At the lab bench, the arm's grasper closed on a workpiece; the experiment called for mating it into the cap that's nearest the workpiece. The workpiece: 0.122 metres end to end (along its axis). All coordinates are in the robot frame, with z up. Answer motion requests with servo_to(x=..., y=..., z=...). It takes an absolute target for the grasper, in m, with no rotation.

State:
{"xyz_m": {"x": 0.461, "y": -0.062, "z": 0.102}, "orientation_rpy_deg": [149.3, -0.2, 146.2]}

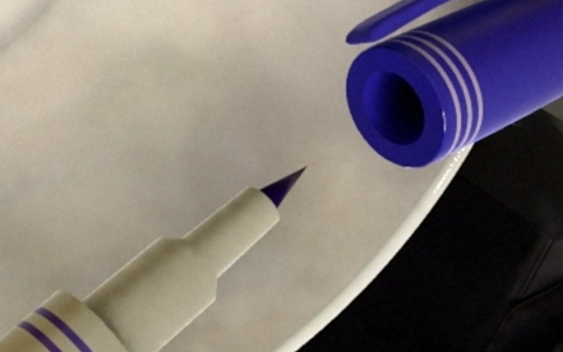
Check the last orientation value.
[149.3, -0.2, 146.2]
